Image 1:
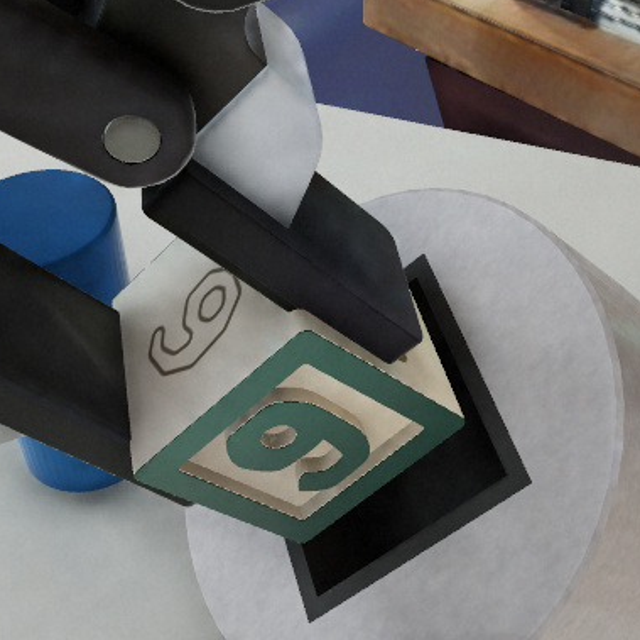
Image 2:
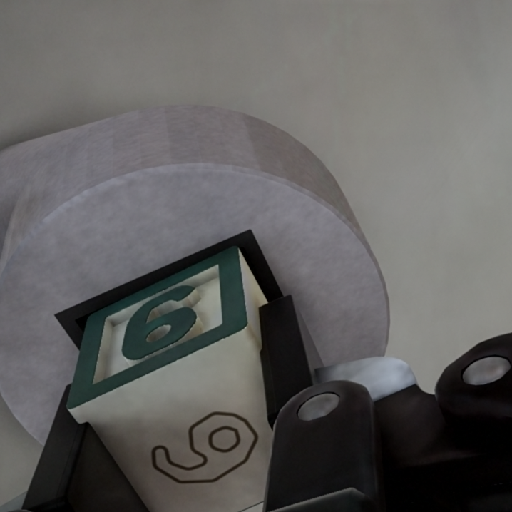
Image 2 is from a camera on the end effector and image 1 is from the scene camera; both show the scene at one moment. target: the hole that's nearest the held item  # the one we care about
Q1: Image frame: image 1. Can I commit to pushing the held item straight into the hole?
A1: Not yet. Swing the held item's rear end 5 degrees down in the image and 6 degrees toward the camera, pivoting on its leading end. Twist it 2 degrees clockwise, as seen from its rear end. Move the held item 3.7 mm down in the image and 1.3 mm toward the camera. Then slide it straight in.
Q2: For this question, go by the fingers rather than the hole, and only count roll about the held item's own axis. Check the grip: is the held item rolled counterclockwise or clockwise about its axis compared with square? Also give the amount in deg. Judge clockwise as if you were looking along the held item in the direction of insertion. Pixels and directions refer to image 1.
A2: 2 degrees counterclockwise
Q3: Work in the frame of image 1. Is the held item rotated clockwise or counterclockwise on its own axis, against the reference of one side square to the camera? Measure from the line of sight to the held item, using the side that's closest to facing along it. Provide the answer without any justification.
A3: Clockwise
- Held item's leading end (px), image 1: [354, 399]
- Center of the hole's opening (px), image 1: [368, 433]
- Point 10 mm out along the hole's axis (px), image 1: [323, 416]
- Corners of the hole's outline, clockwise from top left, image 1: [257, 399], [416, 276], [507, 475], [317, 597]
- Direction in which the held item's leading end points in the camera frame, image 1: [0.68, 0.41, 0.62]
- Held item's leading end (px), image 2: [201, 346]
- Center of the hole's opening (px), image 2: [197, 350]
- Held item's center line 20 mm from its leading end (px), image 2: [203, 406]
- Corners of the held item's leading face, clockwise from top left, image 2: [86, 315], [237, 243], [307, 374], [169, 437]
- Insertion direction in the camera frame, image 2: [-0.18, -0.58, 0.79]
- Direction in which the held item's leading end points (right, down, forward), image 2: [-0.12, -0.49, 0.86]
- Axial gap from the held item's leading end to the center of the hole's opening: 3.9 mm
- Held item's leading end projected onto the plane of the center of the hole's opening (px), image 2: [199, 333]
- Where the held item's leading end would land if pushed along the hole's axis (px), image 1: [370, 406]
